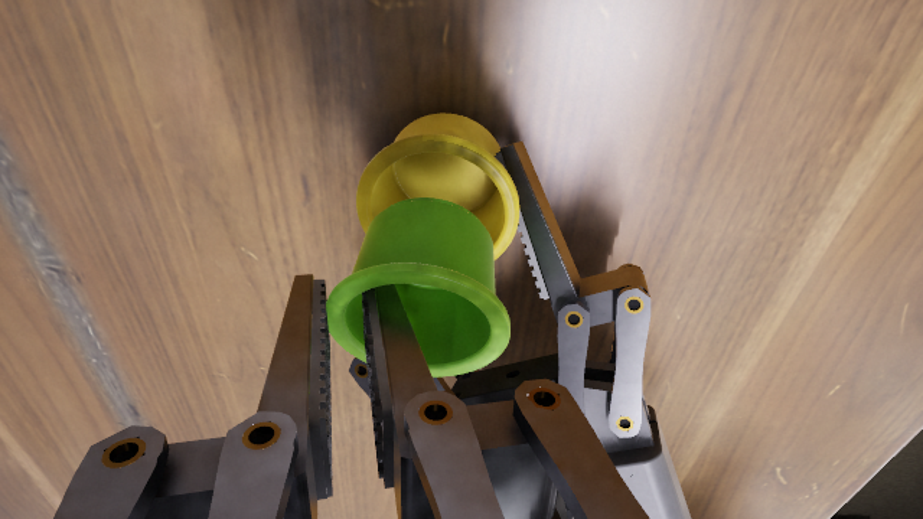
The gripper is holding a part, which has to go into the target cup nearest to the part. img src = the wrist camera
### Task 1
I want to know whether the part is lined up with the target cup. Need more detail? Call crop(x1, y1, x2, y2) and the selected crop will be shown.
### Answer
crop(290, 80, 570, 360)
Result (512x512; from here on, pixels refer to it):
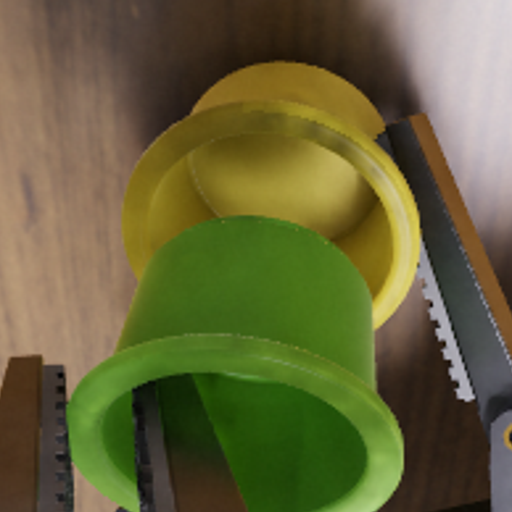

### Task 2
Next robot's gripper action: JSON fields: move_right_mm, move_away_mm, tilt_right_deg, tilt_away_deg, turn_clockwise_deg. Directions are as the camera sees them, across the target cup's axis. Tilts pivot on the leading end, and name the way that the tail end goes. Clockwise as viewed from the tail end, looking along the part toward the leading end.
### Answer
{"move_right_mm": 0.2, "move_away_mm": -0.4, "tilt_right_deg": -2, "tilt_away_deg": -10, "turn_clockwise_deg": 0}

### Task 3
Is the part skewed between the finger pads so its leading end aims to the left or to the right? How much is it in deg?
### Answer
right, 15 deg

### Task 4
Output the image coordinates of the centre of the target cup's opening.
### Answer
(268, 246)

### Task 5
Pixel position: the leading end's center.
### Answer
(257, 293)

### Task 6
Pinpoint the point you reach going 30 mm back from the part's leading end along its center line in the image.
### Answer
(236, 436)

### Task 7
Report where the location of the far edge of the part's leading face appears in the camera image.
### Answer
(244, 358)

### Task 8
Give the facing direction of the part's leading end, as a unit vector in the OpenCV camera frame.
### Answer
[0.07, -0.75, 0.66]

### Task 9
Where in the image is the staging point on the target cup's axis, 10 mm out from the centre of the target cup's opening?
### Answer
(262, 277)

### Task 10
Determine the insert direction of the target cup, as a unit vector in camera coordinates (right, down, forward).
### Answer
[0.07, -0.61, 0.79]

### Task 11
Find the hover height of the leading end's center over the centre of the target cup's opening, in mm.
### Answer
14.2 mm

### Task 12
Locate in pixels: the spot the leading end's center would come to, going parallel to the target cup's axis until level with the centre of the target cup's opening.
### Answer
(266, 247)
